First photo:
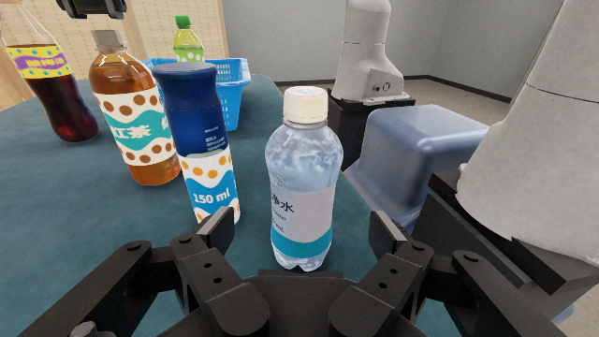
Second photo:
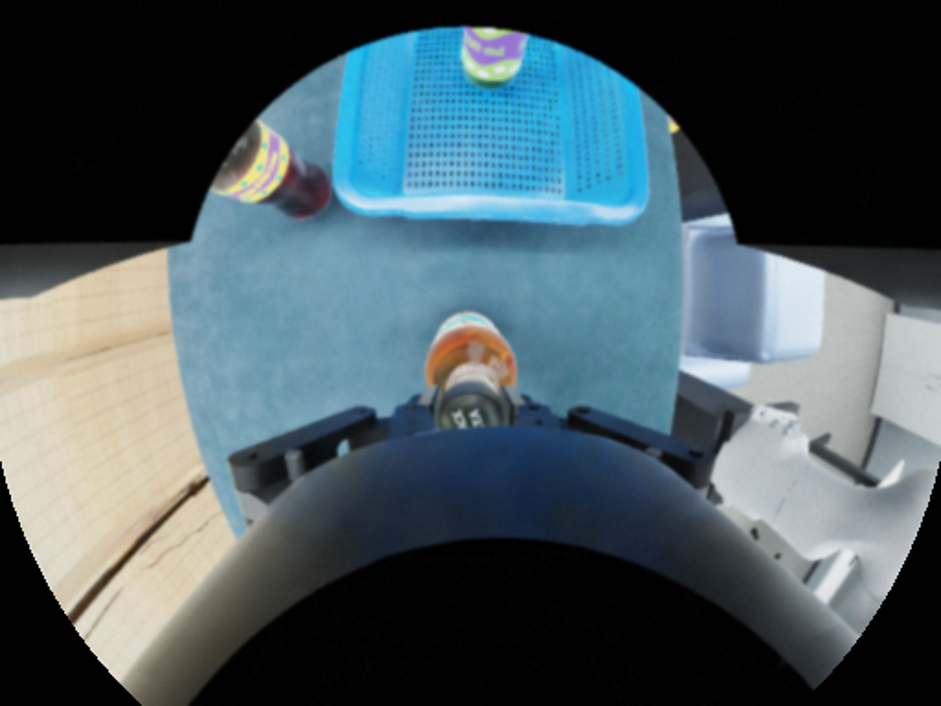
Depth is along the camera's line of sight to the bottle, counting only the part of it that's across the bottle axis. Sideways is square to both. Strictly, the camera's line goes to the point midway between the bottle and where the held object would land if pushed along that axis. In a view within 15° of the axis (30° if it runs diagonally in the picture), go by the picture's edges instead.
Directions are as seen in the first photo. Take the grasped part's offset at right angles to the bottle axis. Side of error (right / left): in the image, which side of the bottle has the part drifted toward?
Left
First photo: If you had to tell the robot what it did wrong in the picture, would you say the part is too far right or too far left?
I'd say it's too far left.
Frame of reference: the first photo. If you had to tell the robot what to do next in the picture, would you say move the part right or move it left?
I'd say move it right.
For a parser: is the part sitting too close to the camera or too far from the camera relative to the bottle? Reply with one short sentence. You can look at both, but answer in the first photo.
It is too far from the camera.
